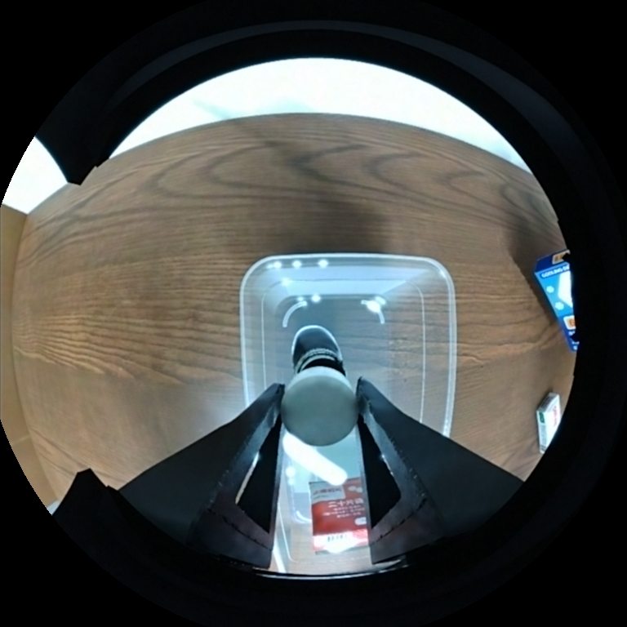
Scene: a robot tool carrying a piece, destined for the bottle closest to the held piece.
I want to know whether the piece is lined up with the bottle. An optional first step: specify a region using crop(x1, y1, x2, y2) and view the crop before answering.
crop(260, 340, 370, 450)
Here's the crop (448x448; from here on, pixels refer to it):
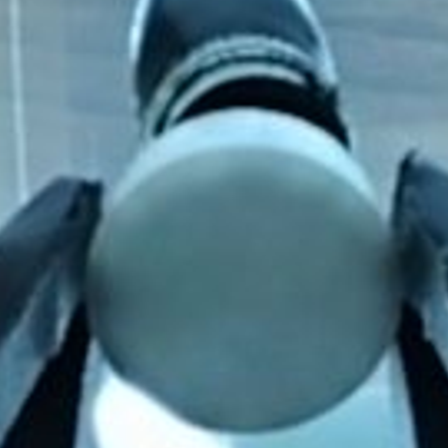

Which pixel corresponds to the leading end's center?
(244, 247)

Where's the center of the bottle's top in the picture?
(257, 169)

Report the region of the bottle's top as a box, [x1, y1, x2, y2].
[159, 74, 353, 259]

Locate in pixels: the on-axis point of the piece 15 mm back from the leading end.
(244, 300)

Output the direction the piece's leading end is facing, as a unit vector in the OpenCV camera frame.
[0.03, 0.05, 1.00]

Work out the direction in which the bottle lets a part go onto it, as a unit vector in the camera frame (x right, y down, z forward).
[-0.05, 0.04, 1.00]

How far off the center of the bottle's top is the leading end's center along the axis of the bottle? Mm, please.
20.6 mm

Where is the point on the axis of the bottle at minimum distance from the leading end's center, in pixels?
(275, 219)

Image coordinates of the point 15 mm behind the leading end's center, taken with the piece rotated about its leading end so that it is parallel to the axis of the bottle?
(256, 302)

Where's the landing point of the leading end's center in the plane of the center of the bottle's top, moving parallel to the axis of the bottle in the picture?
(231, 193)

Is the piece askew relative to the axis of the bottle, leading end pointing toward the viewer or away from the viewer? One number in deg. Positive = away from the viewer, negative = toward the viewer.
+2

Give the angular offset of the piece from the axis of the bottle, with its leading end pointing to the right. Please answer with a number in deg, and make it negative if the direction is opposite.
+4

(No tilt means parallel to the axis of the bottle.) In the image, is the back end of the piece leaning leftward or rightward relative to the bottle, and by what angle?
Leftward, 4°

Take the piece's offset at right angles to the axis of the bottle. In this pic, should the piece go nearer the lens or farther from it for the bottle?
Nearer

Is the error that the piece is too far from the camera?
Yes

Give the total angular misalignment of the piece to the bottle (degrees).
4 degrees
